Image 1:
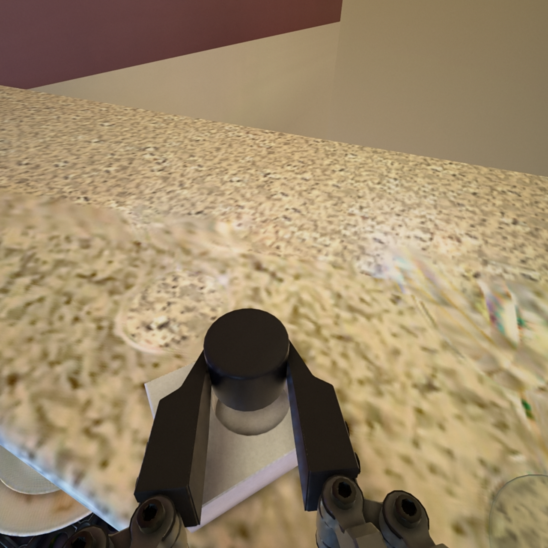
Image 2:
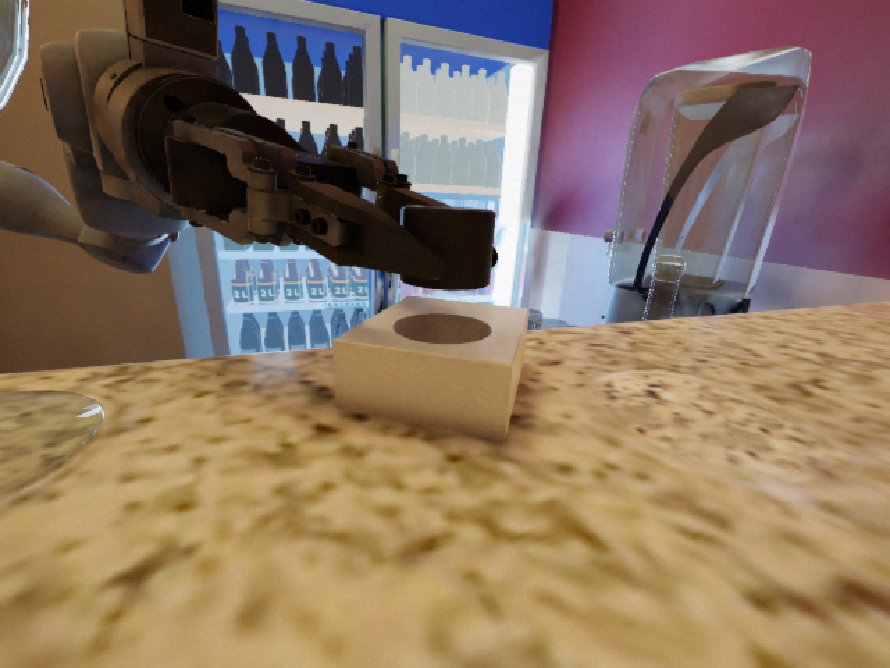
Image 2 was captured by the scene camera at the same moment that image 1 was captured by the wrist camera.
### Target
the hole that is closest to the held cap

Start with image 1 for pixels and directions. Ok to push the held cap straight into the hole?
Yes. It's lined up and straight, so slide it straight in.
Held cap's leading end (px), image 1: (249, 374)
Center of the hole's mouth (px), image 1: (251, 393)
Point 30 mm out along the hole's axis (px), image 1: (248, 356)
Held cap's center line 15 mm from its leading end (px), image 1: (247, 352)
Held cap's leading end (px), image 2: (445, 280)
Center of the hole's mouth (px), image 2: (442, 326)
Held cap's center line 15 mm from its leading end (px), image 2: (447, 235)
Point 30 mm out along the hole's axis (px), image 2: (445, 241)
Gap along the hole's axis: 17.0 mm
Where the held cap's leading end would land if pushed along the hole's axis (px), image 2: (443, 326)
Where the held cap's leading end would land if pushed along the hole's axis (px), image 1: (250, 393)
